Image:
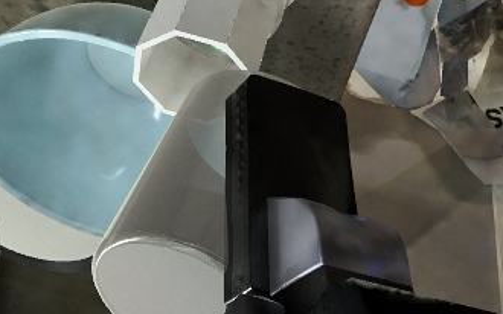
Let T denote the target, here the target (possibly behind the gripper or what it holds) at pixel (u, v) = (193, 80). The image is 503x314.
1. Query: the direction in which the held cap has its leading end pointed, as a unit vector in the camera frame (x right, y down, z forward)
[0.34, -0.53, 0.78]
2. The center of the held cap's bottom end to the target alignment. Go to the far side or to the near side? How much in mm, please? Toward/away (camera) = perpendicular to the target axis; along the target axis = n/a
far side, 6 mm
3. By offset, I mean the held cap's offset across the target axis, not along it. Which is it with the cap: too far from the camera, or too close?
Too close to the camera, 6 mm.
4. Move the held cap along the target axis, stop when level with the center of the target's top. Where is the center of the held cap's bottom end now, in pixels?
(273, 87)
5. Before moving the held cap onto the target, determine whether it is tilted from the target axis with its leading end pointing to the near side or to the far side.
far side
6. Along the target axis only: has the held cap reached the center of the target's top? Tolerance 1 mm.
no
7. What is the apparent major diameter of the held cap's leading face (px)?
174 px
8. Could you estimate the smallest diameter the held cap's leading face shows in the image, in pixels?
119 px
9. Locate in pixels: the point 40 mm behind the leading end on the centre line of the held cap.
(182, 305)
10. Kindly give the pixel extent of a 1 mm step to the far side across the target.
3.0
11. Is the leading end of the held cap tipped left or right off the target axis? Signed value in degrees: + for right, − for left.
+9
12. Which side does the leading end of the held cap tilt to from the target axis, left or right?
right
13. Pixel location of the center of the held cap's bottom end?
(261, 139)
